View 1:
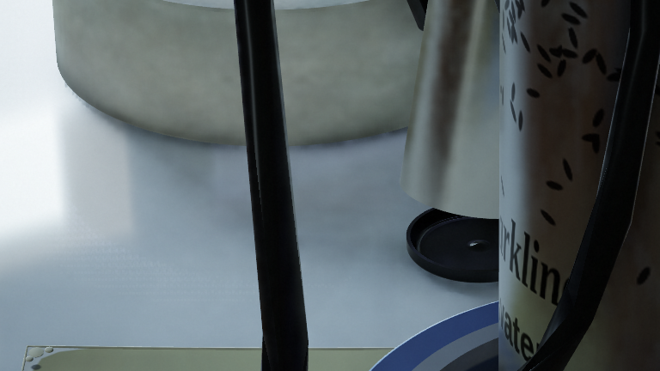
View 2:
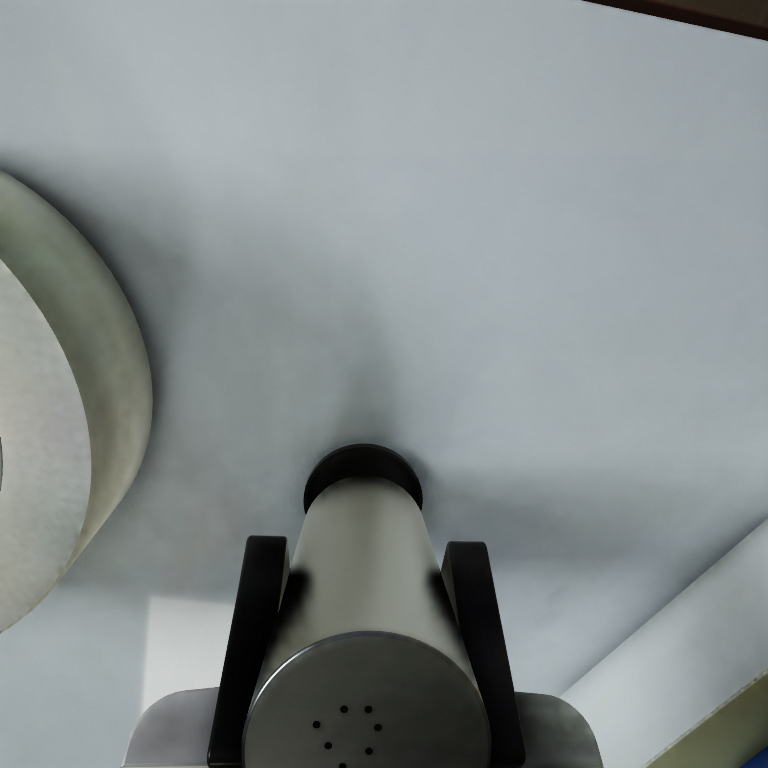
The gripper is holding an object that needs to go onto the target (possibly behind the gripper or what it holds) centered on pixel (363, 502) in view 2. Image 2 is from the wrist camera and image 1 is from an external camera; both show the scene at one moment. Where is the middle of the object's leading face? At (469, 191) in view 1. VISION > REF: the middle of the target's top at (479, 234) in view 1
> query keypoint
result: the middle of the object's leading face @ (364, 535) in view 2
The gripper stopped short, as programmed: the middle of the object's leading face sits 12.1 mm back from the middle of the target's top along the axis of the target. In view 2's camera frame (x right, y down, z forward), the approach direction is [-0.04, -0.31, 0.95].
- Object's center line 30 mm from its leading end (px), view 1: (491, 63)
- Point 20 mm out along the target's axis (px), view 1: (479, 155)
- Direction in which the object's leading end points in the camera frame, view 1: [-0.14, 0.93, 0.34]
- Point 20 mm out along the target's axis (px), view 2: (363, 543)
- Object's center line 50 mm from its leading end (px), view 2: (365, 637)
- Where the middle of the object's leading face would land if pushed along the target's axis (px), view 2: (363, 511)
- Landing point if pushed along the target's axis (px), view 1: (469, 239)

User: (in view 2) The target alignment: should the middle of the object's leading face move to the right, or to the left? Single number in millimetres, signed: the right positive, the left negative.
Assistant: -0.1

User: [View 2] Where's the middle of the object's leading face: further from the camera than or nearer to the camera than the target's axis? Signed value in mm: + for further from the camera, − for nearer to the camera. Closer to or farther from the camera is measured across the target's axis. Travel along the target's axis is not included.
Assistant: +2.9

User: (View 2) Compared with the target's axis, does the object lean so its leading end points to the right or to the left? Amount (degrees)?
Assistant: 0°

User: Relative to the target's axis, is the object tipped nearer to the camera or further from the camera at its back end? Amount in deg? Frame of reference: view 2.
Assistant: Nearer, 12°

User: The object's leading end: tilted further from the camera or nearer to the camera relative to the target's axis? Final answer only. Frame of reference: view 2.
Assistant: Further

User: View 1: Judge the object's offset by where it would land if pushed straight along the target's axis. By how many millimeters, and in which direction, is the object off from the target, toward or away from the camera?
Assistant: 2.1 mm toward the camera

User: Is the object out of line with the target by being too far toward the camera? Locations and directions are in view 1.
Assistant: Yes
